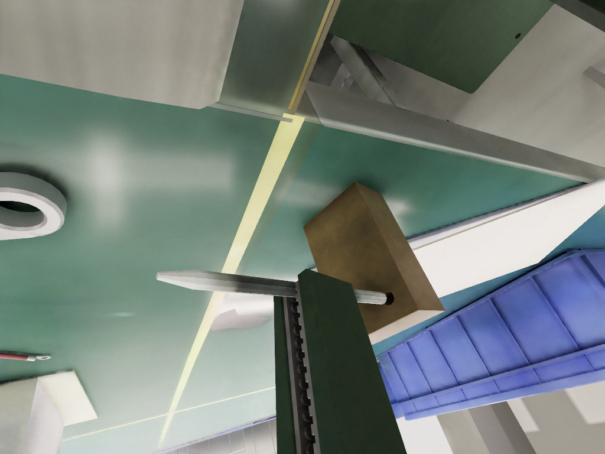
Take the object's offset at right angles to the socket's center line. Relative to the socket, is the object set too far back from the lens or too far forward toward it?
Too far back from the lens, 2.2 mm.

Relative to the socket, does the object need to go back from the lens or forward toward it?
Forward toward the lens, 2.2 mm.

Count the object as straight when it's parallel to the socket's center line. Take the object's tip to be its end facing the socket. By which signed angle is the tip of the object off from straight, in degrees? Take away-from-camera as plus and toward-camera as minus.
-2°

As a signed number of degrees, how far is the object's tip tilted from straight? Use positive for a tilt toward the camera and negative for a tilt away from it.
+2°
